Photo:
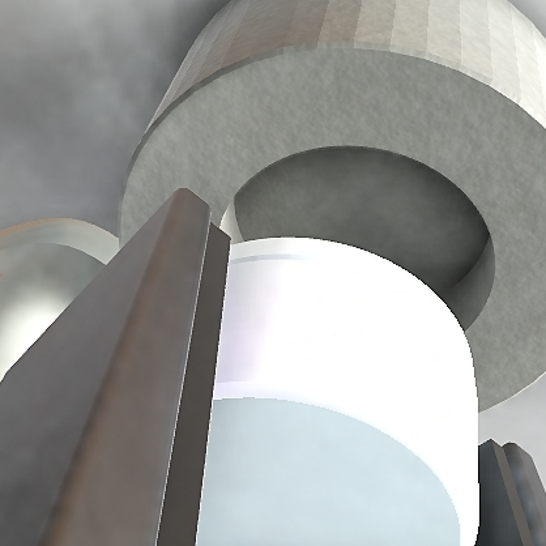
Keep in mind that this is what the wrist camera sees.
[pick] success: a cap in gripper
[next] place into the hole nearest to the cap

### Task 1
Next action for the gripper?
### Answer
Move the cap 3.9 mm right and 6.5 mm to the far side. Then slide it straight in.
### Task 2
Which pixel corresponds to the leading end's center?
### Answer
(304, 372)
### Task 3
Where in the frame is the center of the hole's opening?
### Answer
(354, 264)
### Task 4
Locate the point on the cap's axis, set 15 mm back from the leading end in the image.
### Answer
(285, 481)
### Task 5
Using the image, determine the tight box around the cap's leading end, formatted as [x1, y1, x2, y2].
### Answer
[140, 236, 474, 485]
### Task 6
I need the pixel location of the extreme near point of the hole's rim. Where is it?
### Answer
(374, 147)
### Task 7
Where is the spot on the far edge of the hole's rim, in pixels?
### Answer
(336, 364)
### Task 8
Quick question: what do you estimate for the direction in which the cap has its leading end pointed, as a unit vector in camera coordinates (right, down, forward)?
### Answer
[0.11, -0.52, 0.85]
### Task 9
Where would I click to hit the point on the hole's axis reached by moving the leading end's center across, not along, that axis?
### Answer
(331, 418)
